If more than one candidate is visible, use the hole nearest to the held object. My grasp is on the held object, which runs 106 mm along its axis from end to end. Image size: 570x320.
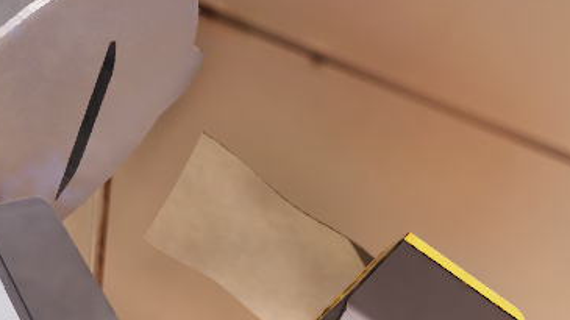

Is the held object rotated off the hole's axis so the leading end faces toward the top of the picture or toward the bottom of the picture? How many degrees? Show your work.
Leading end at (171, 186)
50 mm back along its center line: (284, 271)
If it were straight, that would be at (284, 272)
The difference has a component of 0.8 px toward the top of the picture
At about 2.88 px/mm, that's 0.8 / 2.88 = 0.3 mm
Its back end leans asin(0.3 / 50) = 0° that way
=> 0°
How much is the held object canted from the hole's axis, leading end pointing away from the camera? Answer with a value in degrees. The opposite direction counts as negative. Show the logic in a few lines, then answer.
If it were straight, the held object would be seen about 81° from end-on
It's seen about 82° from end-on
Its back end leans 82 - 81 = 1° further from the camera, so its leading end points nearer to the camera
=> -1
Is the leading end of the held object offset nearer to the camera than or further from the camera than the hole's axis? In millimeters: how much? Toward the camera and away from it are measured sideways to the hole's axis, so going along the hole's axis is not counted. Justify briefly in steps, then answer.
Leading end at (171, 186), hole at (86, 129)
Gap along the axis ≈ 22.2 mm
Pushed straight in, it lands at (120, 148)
Its miss has a component of 37.1 px further from the camera
Scale that way ≈ 1.15 px/mm
Offset = 37.1 / 1.15 = 32.3 mm
=> Further, 32.3 mm
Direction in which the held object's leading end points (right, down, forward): [-0.80, -0.60, -0.04]
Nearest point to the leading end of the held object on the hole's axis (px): (152, 180)
